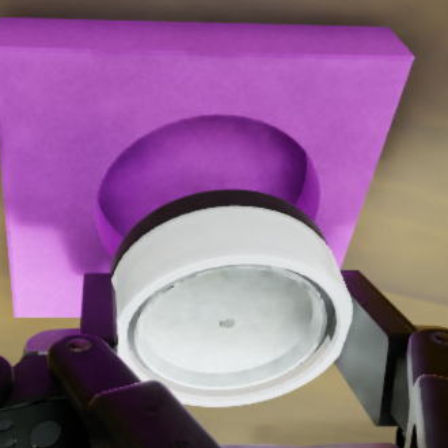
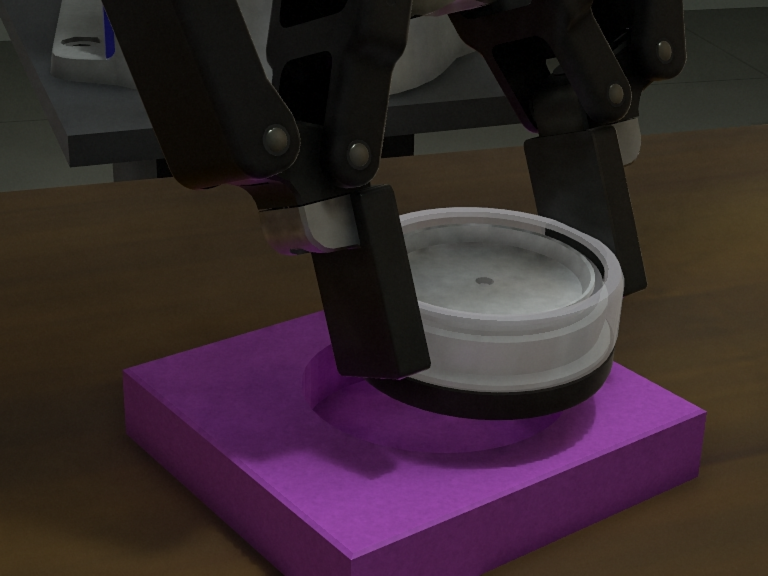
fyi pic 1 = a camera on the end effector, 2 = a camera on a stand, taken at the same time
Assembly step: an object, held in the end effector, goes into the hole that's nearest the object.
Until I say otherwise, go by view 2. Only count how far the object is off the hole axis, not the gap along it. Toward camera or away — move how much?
7 mm away from the camera.

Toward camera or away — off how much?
7 mm toward the camera.

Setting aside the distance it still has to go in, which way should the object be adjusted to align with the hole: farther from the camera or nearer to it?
Farther

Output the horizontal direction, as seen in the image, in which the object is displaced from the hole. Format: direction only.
right

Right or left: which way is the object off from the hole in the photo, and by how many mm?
Right, 9 mm
